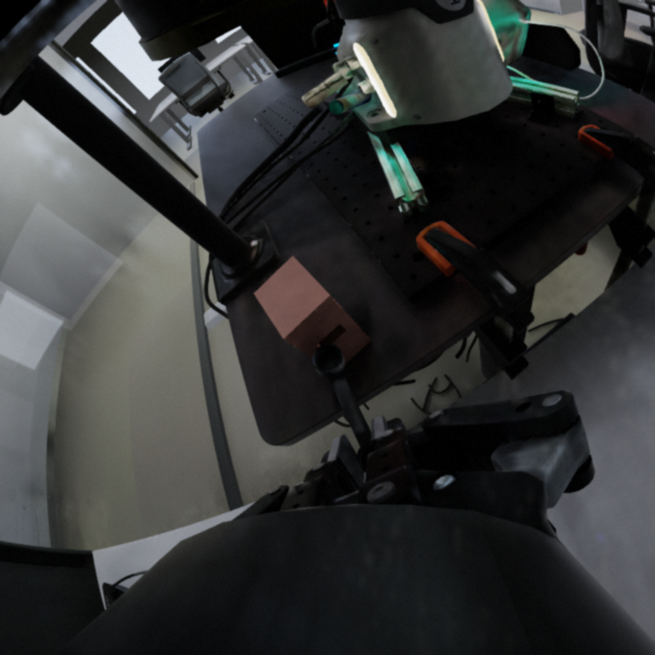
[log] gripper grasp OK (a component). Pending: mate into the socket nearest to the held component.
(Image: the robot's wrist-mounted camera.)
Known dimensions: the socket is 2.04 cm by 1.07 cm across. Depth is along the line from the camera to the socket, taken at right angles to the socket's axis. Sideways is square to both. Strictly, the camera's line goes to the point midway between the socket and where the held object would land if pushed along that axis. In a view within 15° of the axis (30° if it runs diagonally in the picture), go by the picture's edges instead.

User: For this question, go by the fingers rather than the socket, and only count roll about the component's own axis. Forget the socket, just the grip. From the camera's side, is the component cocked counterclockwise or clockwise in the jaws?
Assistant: clockwise

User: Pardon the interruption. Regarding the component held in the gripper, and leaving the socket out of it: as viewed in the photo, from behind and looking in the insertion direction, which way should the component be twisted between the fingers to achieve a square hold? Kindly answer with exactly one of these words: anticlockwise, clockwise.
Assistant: anticlockwise

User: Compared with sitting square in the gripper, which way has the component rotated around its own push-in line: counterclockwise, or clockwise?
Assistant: It has rotated clockwise, by 9 degrees.

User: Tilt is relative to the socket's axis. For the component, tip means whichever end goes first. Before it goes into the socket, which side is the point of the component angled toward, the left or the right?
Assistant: It's angled toward the right.

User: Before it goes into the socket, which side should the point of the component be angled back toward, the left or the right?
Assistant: It should be angled back toward the left.

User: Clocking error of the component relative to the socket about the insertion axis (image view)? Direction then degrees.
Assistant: CW 17 deg

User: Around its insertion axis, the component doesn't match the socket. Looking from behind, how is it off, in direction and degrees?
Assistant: Clockwise by 17°

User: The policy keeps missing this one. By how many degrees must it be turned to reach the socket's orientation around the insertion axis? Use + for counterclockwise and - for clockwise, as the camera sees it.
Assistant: 17°

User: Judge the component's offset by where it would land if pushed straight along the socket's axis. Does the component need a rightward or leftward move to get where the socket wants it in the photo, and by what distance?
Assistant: Rightward, 8.6 mm

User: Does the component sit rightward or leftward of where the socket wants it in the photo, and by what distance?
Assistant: Leftward, 8.6 mm

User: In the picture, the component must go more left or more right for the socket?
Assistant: More right

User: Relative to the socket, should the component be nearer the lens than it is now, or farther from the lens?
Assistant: Farther

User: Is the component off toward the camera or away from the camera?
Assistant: toward the camera

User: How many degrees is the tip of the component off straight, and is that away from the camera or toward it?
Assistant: 4°, toward the camera
